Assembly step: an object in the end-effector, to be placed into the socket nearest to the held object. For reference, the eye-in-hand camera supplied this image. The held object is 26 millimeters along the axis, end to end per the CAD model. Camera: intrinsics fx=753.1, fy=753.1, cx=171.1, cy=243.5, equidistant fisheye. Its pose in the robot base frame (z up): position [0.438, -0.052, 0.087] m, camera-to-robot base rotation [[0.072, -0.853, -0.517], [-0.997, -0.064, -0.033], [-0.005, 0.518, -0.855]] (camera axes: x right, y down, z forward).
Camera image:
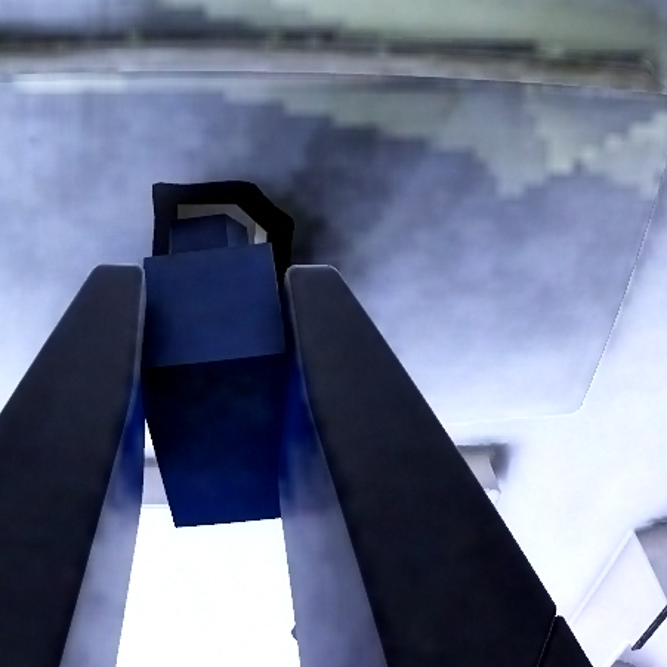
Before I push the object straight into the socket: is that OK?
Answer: Yes. It's lined up and straight, so guide it straight in.
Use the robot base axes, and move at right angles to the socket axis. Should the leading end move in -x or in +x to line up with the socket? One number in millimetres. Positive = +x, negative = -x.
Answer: -0.1
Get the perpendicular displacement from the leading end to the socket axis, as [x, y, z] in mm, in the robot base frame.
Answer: [-0.1, -0.5, 0.0]
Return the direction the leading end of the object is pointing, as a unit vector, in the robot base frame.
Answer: [0.03, -0.02, -1.00]
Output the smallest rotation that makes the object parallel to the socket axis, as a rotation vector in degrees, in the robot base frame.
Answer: [1, 2, 0]
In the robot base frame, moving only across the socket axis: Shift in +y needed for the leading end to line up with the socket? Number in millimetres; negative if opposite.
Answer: -0.5
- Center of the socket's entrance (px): (221, 275)
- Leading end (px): (217, 278)
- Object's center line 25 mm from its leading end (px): (224, 443)
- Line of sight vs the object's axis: 35 deg
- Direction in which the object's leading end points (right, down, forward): [0.02, -0.54, 0.84]
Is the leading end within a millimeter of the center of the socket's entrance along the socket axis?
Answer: Yes
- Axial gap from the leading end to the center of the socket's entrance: 0.7 mm
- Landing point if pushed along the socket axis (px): (216, 274)
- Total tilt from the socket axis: 2 deg
